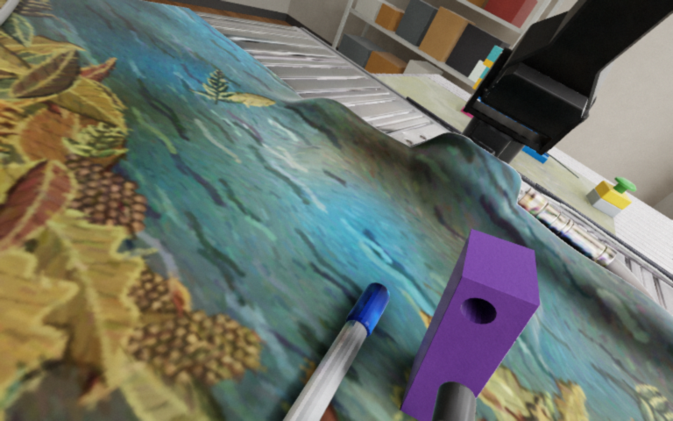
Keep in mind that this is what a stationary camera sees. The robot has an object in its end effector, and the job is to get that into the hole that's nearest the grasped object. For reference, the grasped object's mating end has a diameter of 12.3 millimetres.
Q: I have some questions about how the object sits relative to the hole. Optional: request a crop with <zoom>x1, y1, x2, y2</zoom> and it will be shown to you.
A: <zoom>370, 250, 540, 420</zoom>
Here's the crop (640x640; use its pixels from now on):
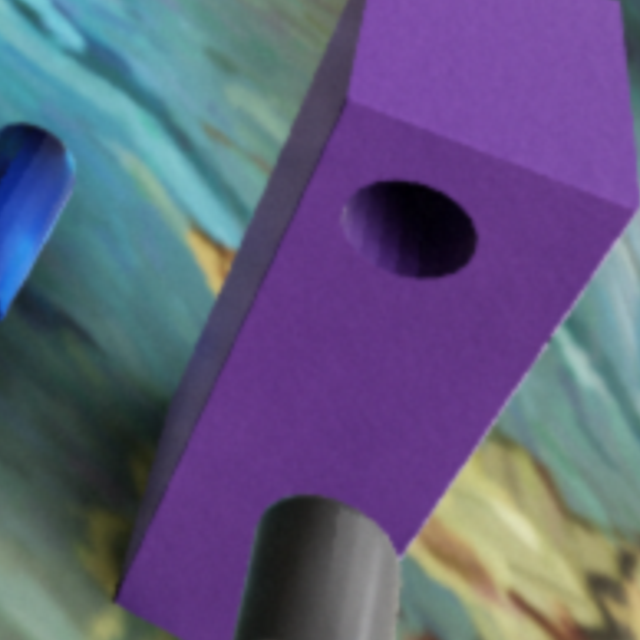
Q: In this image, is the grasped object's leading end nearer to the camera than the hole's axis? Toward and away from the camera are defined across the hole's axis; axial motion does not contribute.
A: No
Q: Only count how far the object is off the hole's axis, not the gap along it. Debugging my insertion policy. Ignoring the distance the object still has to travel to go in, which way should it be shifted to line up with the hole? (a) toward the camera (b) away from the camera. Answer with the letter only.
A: a
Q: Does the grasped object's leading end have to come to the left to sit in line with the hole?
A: No
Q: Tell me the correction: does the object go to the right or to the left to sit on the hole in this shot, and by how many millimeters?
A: To the right, 3.3 millimeters
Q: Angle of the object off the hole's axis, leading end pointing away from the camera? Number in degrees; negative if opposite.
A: 1
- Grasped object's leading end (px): (329, 532)
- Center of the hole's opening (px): (408, 230)
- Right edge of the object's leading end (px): (400, 555)
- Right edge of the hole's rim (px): (477, 246)
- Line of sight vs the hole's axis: 42°
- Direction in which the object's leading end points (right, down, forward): [0.42, -0.42, 0.80]
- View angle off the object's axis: 53°
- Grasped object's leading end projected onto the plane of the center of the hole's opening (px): (368, 272)
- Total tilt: 1°
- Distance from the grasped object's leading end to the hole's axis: 7.9 mm
